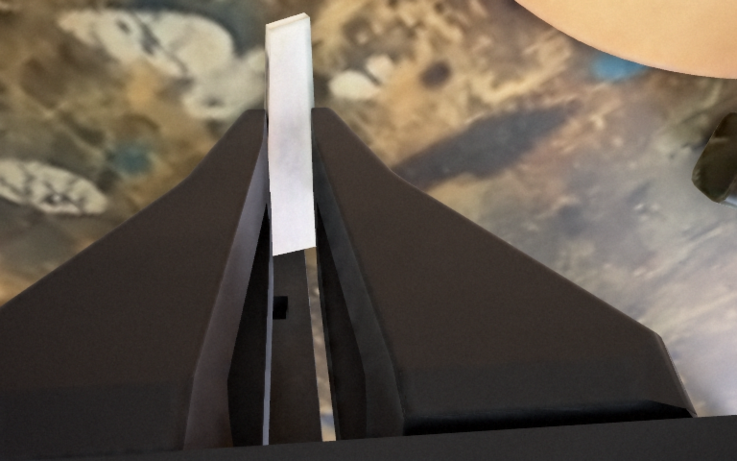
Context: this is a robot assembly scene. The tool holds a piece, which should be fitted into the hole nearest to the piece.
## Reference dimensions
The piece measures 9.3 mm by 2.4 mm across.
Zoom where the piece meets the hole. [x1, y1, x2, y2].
[170, 40, 500, 370]
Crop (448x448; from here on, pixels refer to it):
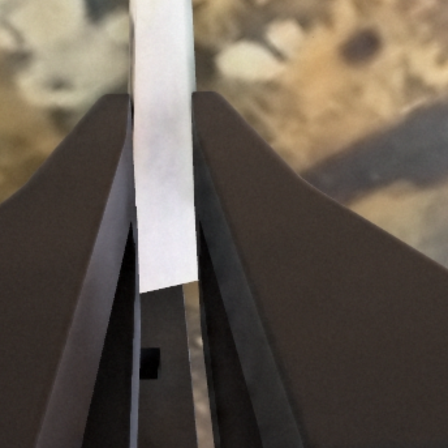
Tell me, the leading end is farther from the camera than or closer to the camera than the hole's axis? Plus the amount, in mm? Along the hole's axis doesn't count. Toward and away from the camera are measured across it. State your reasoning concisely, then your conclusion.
Leading end at x=165, y=283, hole at x=112, y=363
Gap along the axis ≈ 15.1 mm
Pushed straight in, it lands at x=158, y=367
Its miss has a component of 1.7 px closer to the camera
Scale that way ≈ 5.88 px/mm
Offset = 1.7 / 5.88 = 0.3 mm
=> closer, 0.3 mm
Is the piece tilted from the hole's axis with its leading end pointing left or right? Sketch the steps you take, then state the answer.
Leading end at x=165, y=283
30 mm back along its center line: x=160, y=40
If it were straight, that would be at x=183, y=70
The difference has a component of 23.9 px left
At about 9.69 px/mm, that's 23.9 / 9.69 = 2.5 mm
Its tail end leans asin(2.5 / 30) = 5° that way, so its leading end points right
=> right
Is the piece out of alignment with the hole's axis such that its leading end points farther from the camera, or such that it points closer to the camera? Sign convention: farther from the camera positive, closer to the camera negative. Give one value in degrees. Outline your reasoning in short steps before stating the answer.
Leading end at x=165, y=283
30 mm back along its center line: x=160, y=40
If it were straight, that would be at x=183, y=70
The difference has a component of 35.2 px farther from the camera
At about 5.3 px/mm, that's 35.2 / 5.3 = 6.6 mm
Its tail end leans asin(6.6 / 30) = 13° that way, so its leading end points closer to the camera
=> -13
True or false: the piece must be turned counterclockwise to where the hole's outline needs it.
False
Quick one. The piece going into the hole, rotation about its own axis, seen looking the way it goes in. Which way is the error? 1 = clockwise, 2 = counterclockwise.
2
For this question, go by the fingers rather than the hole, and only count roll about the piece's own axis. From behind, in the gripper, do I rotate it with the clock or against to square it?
with
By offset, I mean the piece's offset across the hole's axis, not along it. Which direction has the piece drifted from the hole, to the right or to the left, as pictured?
It has drifted to the right.
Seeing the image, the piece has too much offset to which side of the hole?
The right
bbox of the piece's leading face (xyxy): [125, 271, 205, 295]
